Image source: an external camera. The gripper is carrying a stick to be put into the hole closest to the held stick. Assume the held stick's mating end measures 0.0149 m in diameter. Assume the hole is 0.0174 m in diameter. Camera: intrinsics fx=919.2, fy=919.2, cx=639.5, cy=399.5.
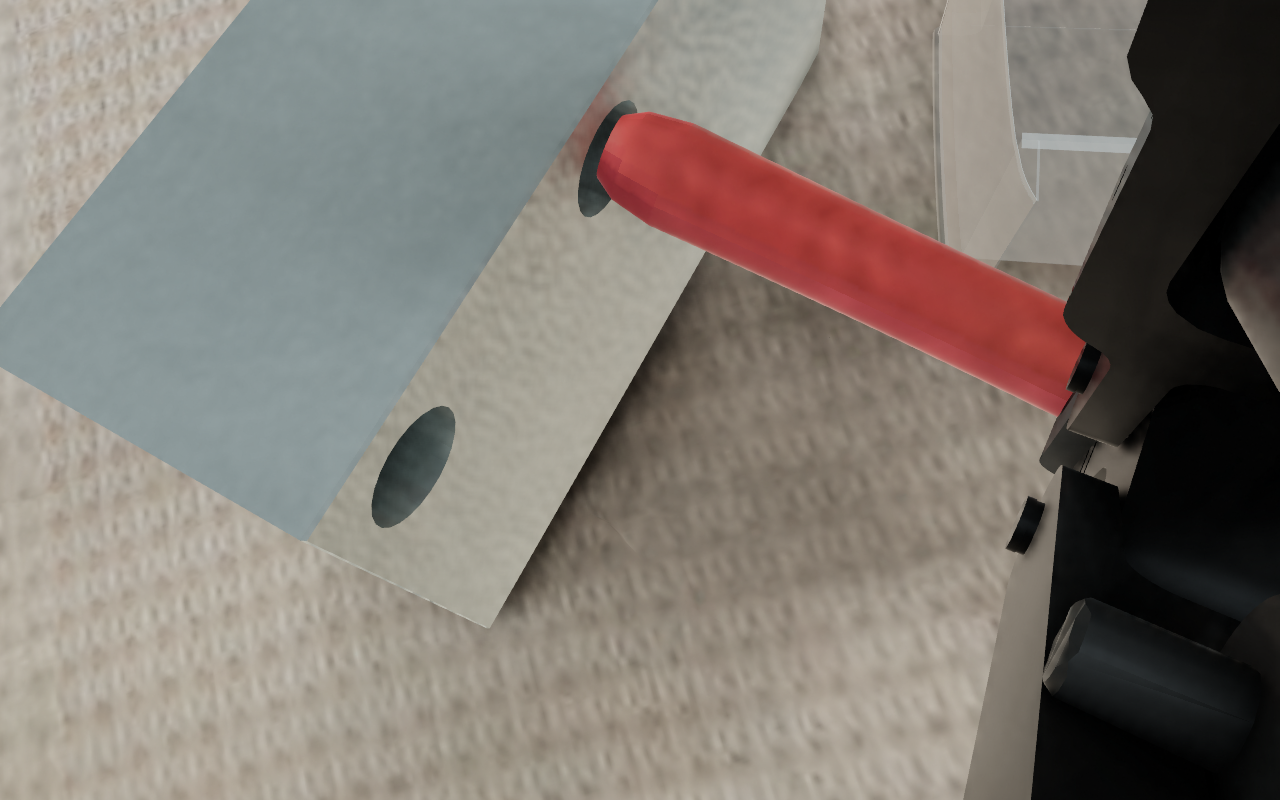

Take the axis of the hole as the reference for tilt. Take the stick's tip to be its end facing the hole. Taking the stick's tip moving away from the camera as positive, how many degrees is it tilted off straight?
-11°

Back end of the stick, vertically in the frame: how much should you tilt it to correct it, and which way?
3°, up

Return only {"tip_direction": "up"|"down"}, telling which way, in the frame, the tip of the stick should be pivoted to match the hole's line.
{"tip_direction": "down"}

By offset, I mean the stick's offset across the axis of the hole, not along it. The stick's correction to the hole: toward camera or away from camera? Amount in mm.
Away from camera, 6 mm.

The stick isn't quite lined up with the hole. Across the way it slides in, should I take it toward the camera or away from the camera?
away

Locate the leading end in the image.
(610, 145)

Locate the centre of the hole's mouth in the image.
(608, 160)

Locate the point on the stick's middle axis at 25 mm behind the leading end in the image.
(774, 226)

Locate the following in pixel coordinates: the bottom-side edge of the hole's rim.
(586, 217)

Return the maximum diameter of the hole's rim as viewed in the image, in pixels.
124

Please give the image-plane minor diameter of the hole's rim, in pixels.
43

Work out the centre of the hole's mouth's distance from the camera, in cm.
13.7 cm

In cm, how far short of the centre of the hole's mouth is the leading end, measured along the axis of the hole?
0.2 cm

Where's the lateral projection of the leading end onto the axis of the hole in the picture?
(620, 164)

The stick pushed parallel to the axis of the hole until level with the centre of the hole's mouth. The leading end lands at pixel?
(599, 141)

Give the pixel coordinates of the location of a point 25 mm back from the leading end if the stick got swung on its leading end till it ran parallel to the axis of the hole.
(776, 214)
